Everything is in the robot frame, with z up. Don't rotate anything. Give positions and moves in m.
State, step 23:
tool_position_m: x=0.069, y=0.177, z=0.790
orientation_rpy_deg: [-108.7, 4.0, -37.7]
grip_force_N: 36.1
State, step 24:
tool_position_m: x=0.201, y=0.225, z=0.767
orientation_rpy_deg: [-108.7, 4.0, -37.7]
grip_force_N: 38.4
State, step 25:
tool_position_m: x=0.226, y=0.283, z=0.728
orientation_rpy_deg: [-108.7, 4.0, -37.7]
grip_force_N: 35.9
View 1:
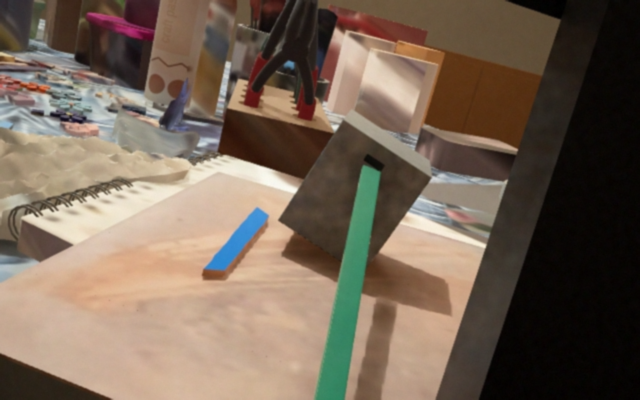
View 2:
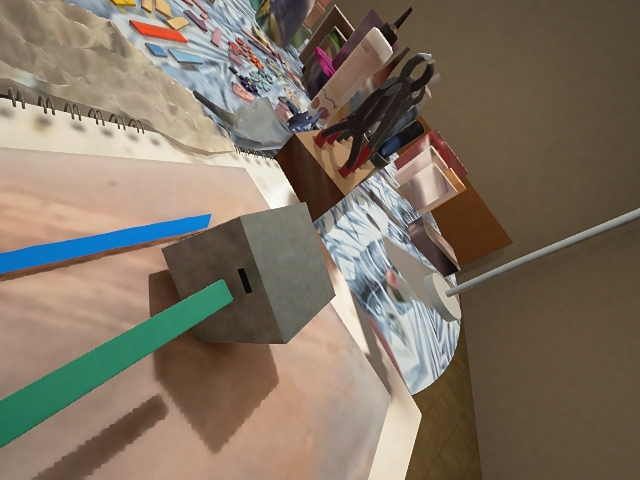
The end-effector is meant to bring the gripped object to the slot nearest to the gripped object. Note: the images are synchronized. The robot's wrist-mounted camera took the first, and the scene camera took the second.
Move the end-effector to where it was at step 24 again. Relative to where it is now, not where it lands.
x=-0.025, y=-0.058, z=0.039
